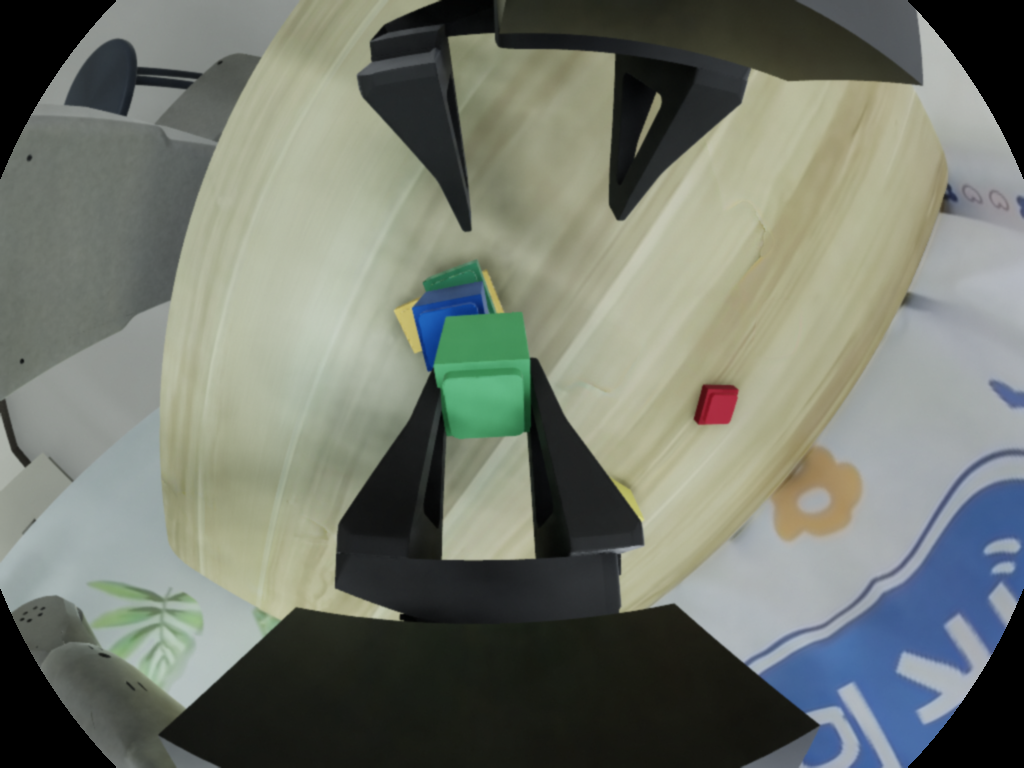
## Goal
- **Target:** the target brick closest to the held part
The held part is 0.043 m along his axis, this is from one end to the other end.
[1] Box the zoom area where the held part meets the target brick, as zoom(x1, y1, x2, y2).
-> zoom(360, 250, 560, 450)
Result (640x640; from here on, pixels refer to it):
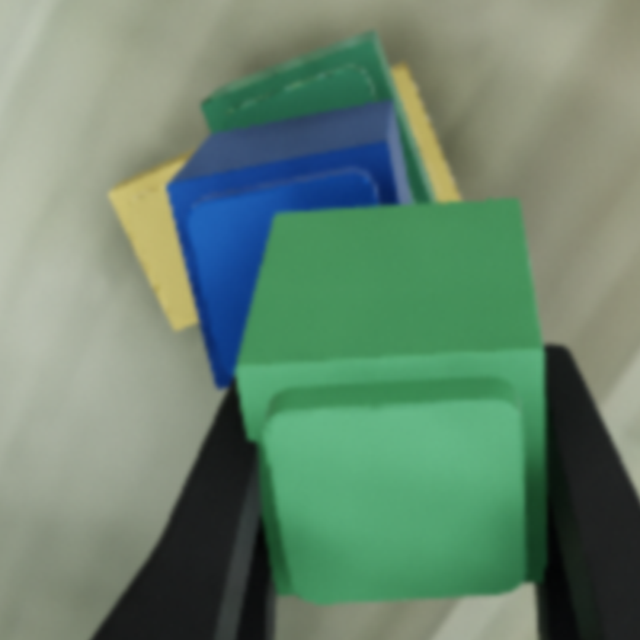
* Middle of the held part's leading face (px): [404, 309]
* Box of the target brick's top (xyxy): [179, 169, 406, 384]
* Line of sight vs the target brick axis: 18 deg
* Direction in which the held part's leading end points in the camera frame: [-0.04, -0.57, 0.82]

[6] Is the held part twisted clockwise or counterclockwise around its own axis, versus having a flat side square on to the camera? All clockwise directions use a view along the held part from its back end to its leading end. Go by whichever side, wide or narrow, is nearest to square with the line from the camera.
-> Counterclockwise

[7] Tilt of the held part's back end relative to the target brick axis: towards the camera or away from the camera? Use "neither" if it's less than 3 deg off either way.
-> Away

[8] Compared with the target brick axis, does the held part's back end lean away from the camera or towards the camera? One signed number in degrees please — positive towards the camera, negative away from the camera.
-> -10
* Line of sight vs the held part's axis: 29 deg
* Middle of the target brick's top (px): [294, 279]
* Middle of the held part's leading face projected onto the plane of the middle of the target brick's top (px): [405, 299]

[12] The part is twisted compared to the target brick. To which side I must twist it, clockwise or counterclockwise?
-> Counterclockwise

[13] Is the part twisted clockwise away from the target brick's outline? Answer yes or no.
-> Yes

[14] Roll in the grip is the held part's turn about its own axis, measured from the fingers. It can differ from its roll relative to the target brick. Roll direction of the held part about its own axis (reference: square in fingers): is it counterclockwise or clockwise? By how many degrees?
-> Counterclockwise, 4 deg
